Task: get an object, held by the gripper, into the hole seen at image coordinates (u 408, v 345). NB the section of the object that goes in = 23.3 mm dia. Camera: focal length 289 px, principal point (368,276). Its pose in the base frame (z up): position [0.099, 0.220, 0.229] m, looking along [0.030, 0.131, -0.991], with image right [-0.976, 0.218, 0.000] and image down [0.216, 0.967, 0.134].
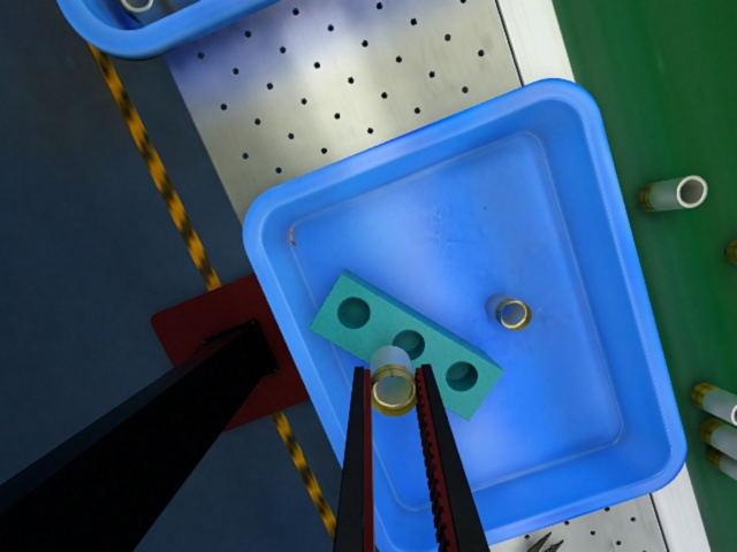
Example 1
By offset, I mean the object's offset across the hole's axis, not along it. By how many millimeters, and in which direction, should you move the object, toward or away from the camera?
9.8 mm away from the camera
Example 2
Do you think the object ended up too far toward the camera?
Yes
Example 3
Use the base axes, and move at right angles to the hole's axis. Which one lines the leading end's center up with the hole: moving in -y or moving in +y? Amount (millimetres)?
+y, 9.1 mm
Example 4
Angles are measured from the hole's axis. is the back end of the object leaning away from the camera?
yes
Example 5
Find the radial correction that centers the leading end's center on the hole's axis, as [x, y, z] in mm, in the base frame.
[-15.1, 9.1, 0.0]
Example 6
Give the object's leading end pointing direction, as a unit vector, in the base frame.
[-0.03, -0.10, -0.99]
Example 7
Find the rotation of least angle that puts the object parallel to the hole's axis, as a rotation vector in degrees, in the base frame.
[6, -2, 0]
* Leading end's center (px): (390,363)
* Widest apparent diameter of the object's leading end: 40 px
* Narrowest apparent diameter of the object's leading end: 36 px
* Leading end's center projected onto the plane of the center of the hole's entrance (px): (385,337)
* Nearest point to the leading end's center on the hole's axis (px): (418,372)
